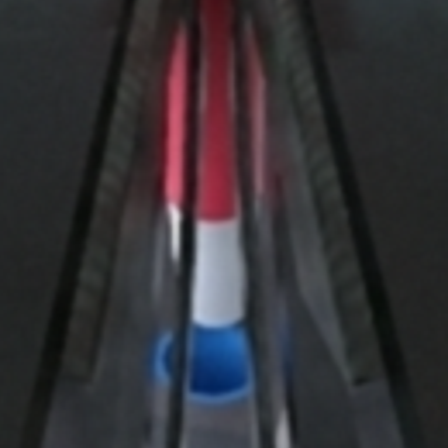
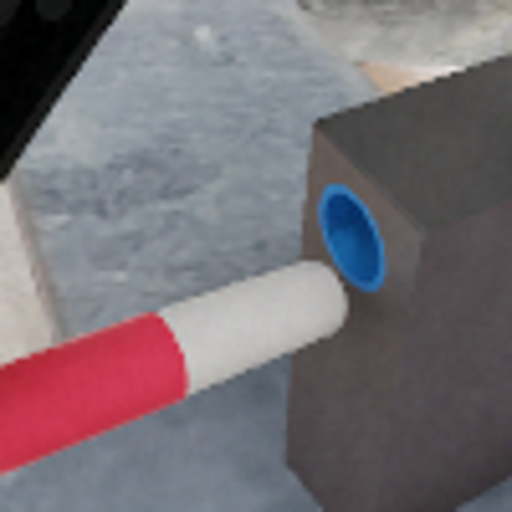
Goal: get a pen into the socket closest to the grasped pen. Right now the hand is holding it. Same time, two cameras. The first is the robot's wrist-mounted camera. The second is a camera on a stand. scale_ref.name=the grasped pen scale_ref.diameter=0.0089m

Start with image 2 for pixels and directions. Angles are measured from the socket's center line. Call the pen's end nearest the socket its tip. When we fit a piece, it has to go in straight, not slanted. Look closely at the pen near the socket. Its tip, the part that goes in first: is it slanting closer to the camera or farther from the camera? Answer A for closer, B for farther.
B
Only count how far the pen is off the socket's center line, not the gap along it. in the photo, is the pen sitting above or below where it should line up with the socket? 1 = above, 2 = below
2
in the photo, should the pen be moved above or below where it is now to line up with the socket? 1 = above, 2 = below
1
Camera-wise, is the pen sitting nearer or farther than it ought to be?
farther
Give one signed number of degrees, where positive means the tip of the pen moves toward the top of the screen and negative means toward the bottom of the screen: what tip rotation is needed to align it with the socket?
3
